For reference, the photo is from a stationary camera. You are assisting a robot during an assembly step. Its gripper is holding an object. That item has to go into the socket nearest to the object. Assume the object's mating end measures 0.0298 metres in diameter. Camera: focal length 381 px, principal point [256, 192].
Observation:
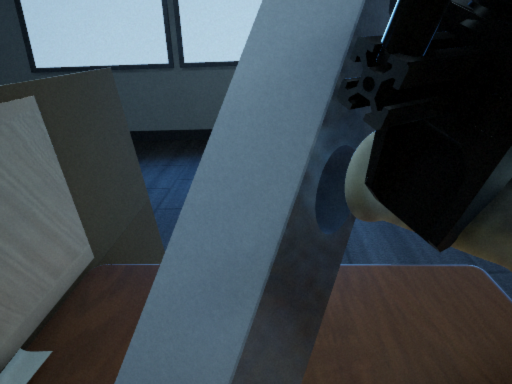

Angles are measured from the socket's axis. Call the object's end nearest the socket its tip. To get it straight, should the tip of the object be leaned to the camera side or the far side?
Lean it 16.2° to the camera side.
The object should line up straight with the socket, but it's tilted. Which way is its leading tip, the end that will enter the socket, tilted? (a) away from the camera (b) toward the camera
a
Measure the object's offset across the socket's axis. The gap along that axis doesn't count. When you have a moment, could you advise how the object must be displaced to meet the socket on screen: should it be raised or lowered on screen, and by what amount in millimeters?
Lowered, 7 mm
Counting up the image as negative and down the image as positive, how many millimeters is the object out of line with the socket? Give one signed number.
-7 mm
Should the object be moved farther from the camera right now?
Yes
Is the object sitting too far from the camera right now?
No
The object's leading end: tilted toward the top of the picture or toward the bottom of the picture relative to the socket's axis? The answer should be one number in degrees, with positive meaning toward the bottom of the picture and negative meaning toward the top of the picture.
-4.4
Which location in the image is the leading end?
[377, 175]
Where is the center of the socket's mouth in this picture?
[338, 190]
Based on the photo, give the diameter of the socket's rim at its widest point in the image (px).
91
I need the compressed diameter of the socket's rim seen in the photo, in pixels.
39
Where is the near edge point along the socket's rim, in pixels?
[317, 187]
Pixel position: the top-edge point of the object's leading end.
[391, 129]
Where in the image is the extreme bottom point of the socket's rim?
[329, 234]
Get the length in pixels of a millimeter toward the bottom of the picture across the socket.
2.9
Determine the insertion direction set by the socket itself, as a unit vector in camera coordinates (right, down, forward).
[-0.78, -0.21, 0.60]
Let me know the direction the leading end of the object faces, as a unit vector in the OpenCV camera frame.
[-0.56, -0.26, 0.79]
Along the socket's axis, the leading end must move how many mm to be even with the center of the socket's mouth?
13 mm
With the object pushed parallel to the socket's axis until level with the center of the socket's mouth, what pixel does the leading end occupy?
[340, 168]
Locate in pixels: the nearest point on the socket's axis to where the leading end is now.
[375, 198]
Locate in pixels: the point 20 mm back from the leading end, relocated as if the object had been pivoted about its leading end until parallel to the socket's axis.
[445, 188]
